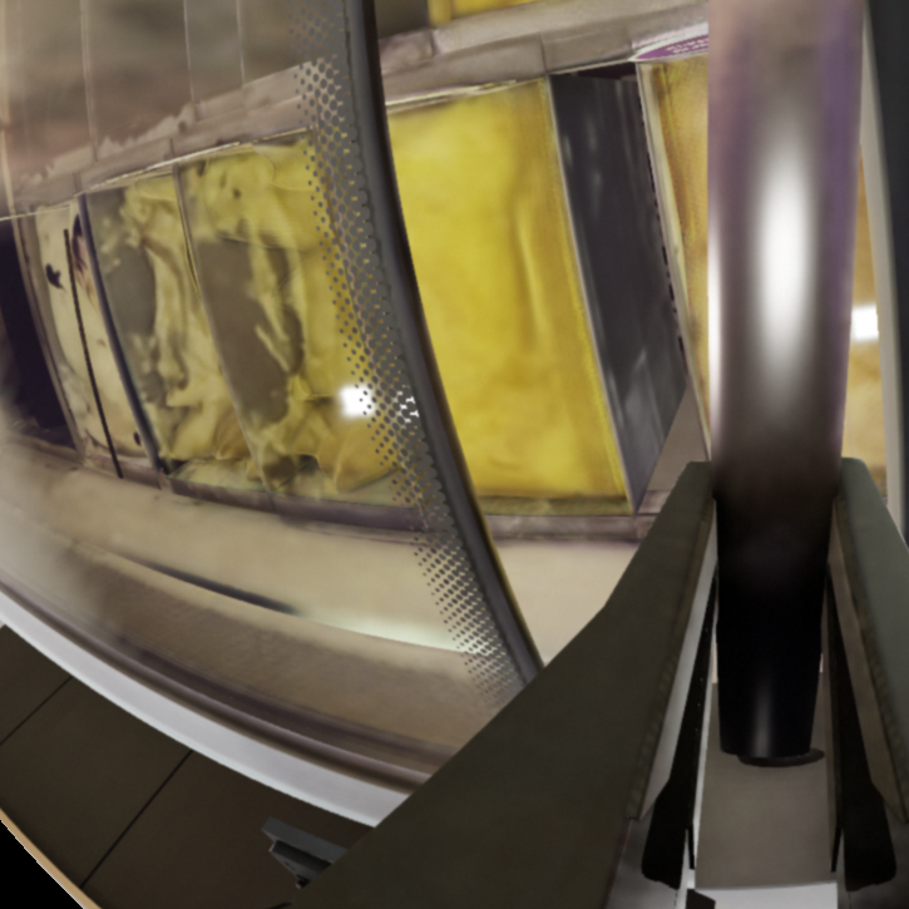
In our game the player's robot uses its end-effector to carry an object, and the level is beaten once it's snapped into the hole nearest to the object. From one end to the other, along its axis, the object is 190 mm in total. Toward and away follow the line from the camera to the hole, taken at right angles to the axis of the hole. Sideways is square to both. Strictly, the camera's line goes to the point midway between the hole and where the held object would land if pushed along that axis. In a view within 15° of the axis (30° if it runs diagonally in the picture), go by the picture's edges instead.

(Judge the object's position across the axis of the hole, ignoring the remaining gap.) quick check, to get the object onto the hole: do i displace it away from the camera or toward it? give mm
away from the camera, 5.0 mm

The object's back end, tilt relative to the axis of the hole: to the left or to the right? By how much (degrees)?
13.8 deg right

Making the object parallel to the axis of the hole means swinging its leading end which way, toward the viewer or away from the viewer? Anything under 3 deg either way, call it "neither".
Away

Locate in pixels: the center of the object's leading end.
[764, 751]

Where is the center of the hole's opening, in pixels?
[780, 756]

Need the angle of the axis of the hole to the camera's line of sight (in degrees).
20.0

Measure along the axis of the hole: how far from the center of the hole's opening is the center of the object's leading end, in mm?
20.1 mm

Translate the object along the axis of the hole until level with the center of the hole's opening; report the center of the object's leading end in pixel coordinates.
[780, 778]
